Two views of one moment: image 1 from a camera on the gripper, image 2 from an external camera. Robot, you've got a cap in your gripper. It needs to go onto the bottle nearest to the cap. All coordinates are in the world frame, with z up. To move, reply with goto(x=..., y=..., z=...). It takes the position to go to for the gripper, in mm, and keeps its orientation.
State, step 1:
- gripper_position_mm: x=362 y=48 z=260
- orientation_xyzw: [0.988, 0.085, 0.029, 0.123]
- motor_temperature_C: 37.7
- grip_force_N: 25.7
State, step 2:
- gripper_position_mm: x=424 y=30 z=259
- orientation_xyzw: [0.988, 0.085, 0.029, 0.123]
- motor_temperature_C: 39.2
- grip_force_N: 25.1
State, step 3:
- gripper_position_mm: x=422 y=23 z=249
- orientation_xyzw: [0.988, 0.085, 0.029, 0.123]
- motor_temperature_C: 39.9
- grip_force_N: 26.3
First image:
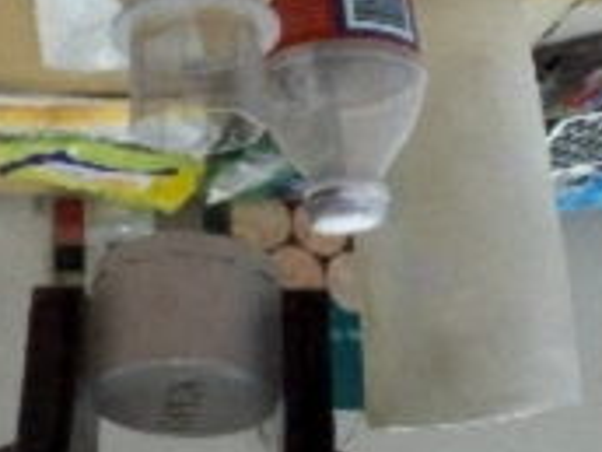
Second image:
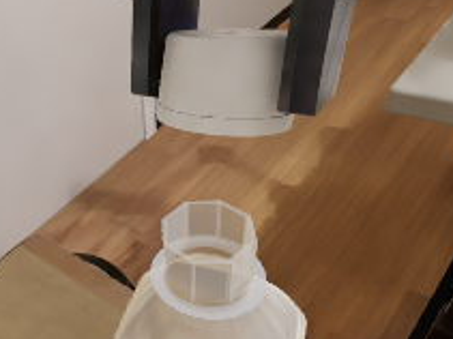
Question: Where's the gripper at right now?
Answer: x=422 y=23 z=249
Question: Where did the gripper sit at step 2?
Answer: x=424 y=30 z=259
